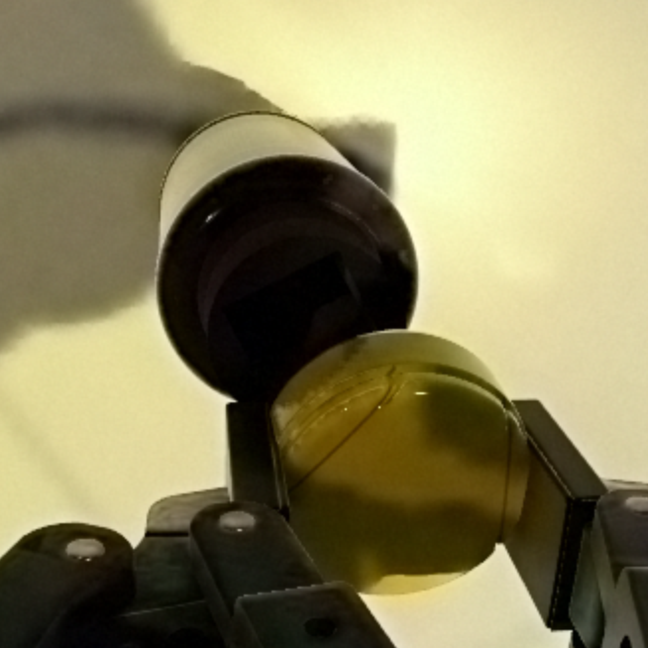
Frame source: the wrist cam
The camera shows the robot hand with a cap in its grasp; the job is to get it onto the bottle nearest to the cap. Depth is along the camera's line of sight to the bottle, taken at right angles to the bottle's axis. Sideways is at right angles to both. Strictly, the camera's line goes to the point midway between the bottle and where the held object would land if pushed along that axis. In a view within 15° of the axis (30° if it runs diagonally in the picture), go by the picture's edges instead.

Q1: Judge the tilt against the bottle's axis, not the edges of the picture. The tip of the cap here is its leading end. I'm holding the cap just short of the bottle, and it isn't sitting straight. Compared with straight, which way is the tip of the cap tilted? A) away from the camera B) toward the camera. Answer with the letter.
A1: B
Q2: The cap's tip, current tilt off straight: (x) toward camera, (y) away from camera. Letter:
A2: x
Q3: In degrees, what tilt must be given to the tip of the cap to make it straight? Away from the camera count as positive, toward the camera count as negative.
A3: +9°
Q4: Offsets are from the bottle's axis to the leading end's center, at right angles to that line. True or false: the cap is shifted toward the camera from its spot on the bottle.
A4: False
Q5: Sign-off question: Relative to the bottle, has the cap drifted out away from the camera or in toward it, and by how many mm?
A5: Out away from the camera, 17.9 mm
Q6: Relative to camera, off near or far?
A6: Far
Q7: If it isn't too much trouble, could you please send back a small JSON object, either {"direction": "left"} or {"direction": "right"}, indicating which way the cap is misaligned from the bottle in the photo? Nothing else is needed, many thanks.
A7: {"direction": "right"}
